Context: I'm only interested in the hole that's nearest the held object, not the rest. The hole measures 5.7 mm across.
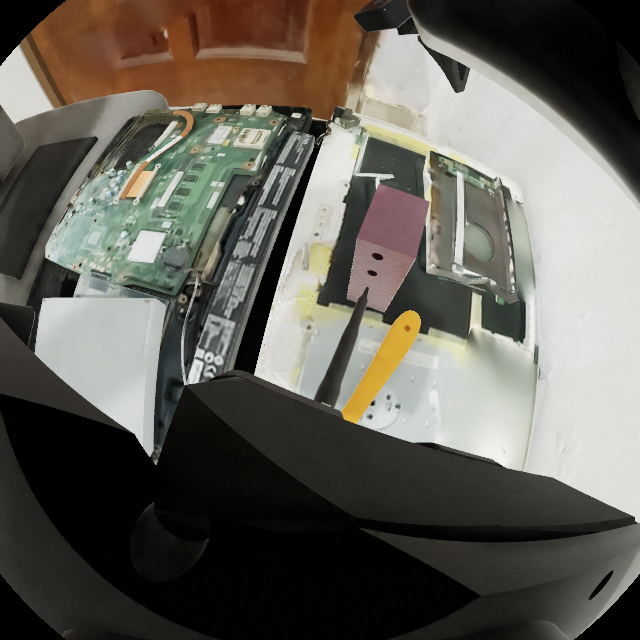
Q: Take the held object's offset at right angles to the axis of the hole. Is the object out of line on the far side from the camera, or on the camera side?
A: On the far side from the camera, 4.0 mm.

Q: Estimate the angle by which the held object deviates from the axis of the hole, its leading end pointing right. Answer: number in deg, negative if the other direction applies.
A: 0

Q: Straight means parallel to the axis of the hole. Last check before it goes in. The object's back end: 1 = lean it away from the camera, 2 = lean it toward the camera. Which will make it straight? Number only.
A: 1

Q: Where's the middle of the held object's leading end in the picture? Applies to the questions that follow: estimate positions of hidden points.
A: (367, 287)

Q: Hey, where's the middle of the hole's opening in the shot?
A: (377, 256)

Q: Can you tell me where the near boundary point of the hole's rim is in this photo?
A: (378, 253)

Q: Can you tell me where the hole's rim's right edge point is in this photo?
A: (383, 258)

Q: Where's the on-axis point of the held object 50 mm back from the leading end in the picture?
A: (329, 390)

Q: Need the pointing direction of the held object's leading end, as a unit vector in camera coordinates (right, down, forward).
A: [0.36, -0.87, 0.34]

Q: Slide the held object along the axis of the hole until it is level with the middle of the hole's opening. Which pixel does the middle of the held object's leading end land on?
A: (376, 261)
